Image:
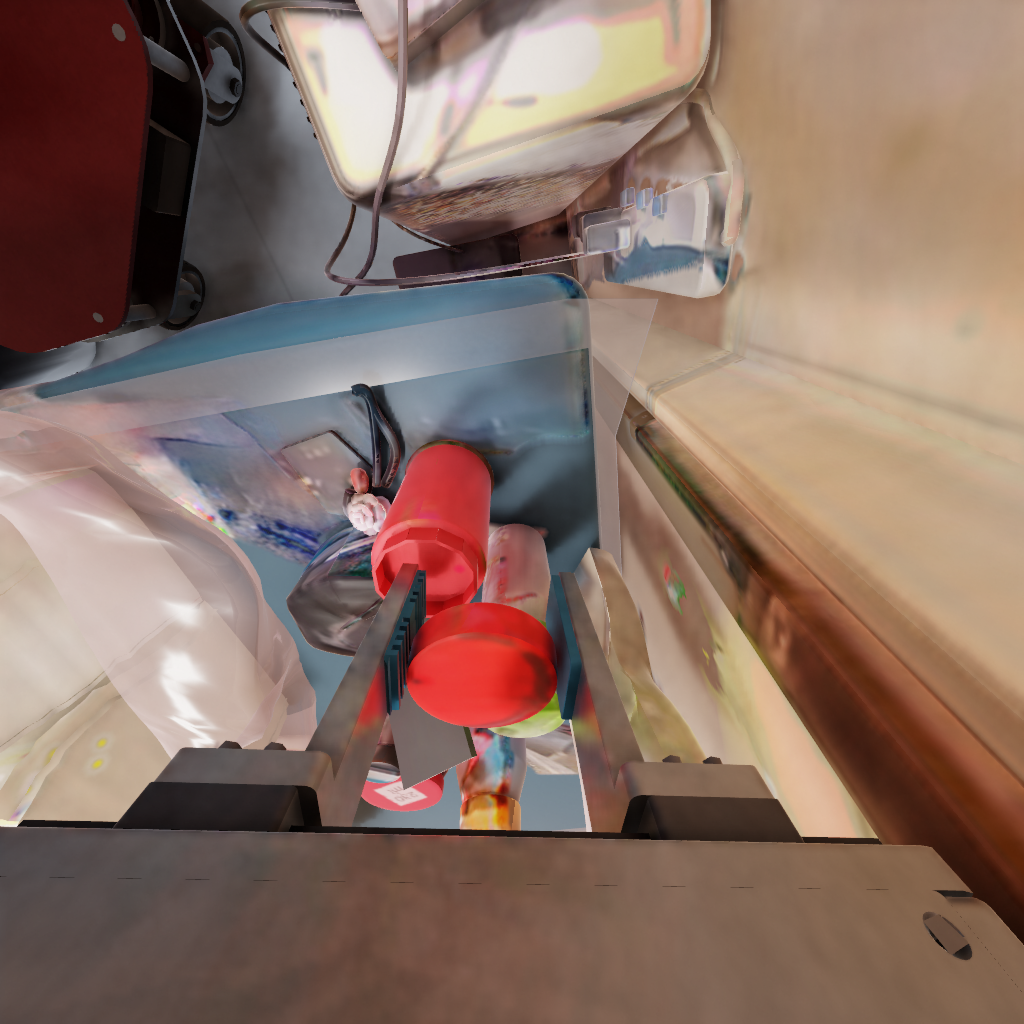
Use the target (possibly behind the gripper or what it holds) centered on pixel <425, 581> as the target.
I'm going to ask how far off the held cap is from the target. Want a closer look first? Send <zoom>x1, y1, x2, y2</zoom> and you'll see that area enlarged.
<zoom>320, 360, 720, 760</zoom>
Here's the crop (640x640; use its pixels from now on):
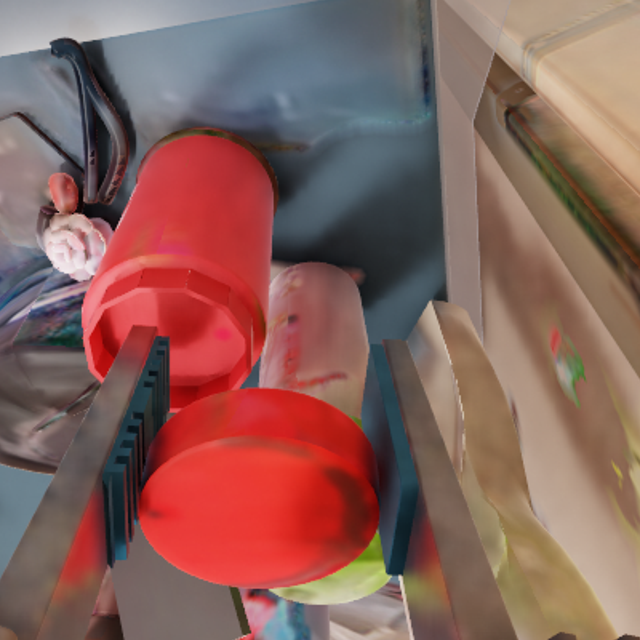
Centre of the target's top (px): (169, 354)
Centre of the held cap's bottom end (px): (262, 469)
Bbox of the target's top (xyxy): [83, 287, 251, 412]
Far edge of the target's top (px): (164, 413)
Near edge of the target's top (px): (174, 286)
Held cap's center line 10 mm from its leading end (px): (260, 512)
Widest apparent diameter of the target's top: 171 px
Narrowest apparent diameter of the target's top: 125 px

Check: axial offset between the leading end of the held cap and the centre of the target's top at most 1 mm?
No
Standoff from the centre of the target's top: 31.0 mm
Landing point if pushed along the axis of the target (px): (267, 366)
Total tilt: 1 deg
